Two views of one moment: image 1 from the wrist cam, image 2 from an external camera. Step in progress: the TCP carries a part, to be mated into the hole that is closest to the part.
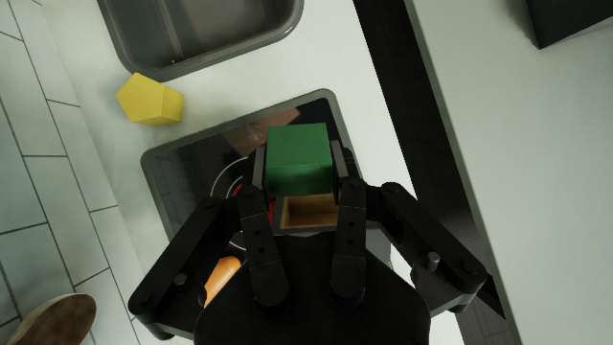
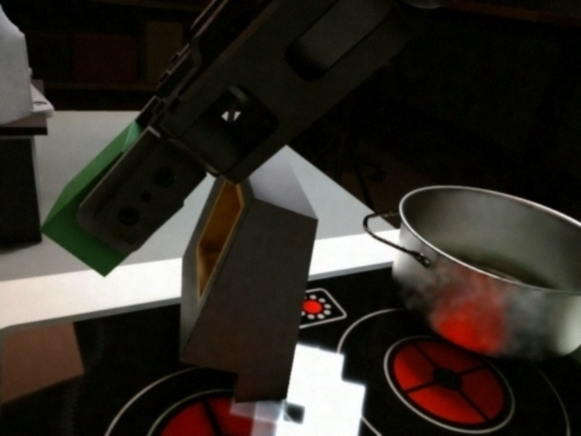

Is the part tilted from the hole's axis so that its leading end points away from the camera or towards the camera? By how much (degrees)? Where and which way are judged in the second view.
11° away

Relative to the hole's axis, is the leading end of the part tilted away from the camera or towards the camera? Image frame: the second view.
Away

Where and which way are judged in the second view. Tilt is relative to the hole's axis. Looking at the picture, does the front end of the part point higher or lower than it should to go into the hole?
lower

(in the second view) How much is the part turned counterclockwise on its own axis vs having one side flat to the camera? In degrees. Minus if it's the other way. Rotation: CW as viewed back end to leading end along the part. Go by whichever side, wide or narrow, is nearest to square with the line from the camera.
-22

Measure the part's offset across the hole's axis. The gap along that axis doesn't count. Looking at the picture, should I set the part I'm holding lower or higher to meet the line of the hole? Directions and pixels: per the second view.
higher

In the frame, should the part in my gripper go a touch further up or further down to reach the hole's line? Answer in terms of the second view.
up

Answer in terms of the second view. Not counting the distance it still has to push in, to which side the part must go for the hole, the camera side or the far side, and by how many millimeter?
To the far side, 7.7 mm.
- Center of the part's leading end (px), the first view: (300, 173)
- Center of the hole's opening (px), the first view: (314, 209)
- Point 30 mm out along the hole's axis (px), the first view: (312, 169)
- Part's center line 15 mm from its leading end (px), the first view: (298, 156)
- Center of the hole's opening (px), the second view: (216, 229)
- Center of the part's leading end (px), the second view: (147, 218)
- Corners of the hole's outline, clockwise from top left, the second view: (231, 167), (240, 208), (200, 298), (198, 245)
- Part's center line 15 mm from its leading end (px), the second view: (115, 191)
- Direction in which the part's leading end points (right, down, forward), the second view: [0.63, 0.63, 0.45]
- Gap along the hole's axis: 27.5 mm
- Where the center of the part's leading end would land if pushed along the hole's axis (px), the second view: (217, 239)
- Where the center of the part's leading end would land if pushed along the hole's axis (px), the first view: (302, 209)
